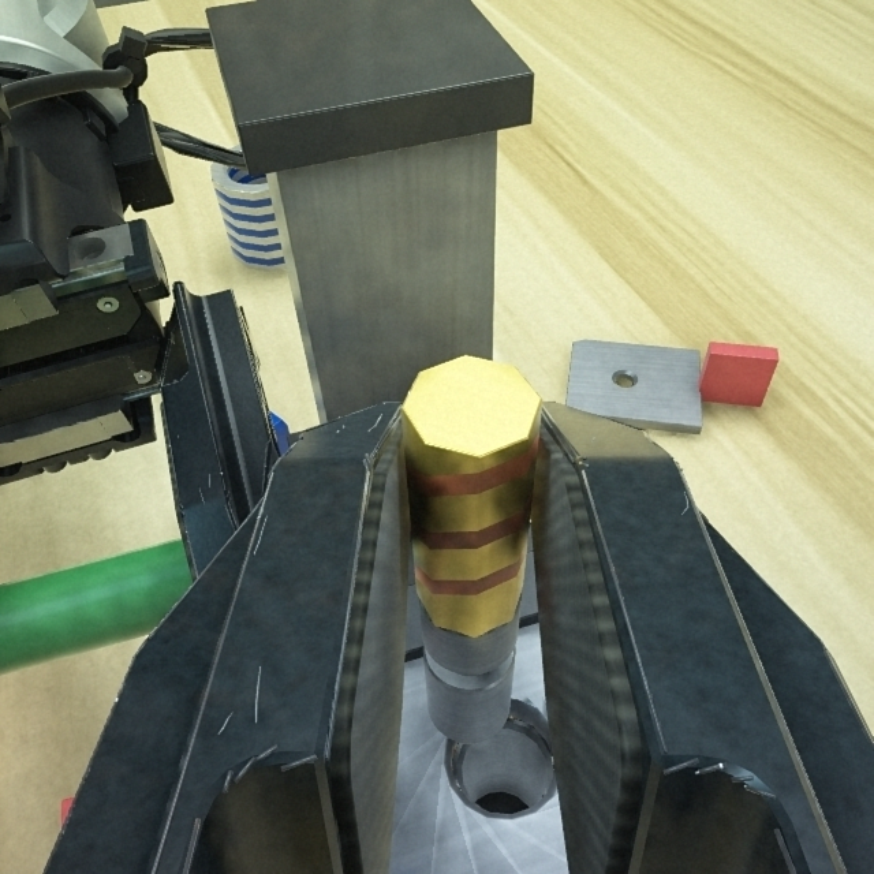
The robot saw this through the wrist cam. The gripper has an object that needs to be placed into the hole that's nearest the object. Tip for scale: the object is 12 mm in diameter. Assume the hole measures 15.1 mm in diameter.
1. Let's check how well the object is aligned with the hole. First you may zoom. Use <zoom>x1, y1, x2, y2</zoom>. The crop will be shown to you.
<zoom>230, 430, 630, 830</zoom>
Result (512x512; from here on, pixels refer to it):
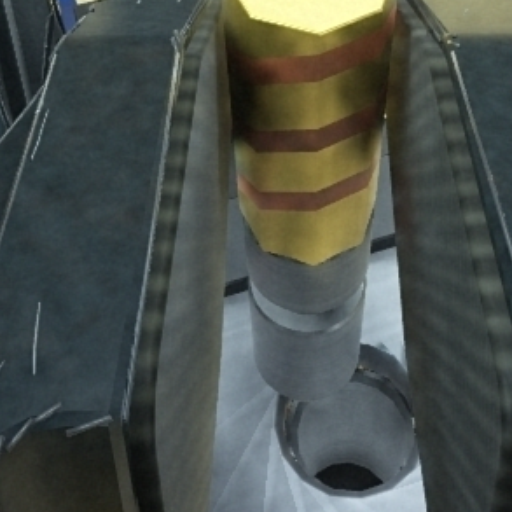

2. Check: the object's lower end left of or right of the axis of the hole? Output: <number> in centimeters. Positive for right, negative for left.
-0.5

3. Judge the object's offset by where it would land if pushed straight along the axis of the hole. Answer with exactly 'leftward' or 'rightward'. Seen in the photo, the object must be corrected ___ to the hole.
rightward

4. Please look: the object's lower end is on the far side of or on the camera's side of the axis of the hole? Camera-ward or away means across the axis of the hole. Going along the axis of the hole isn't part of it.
Far side

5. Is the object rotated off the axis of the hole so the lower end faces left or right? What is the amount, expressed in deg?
Left, 1°

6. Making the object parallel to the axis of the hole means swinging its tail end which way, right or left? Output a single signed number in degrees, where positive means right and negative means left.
-1

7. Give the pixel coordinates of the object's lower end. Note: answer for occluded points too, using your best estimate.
(306, 358)

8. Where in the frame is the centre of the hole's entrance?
(350, 416)

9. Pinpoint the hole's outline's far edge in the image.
(351, 346)

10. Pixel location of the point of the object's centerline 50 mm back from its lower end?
(308, 103)

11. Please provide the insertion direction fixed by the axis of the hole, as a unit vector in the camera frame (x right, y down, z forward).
[0.04, 0.66, 0.75]

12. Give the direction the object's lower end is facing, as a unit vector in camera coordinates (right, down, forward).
[0.03, 0.66, 0.75]

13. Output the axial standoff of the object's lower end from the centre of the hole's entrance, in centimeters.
0.2 cm

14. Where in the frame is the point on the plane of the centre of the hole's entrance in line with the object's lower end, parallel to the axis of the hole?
(306, 364)

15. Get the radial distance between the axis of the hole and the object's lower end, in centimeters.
0.8 cm
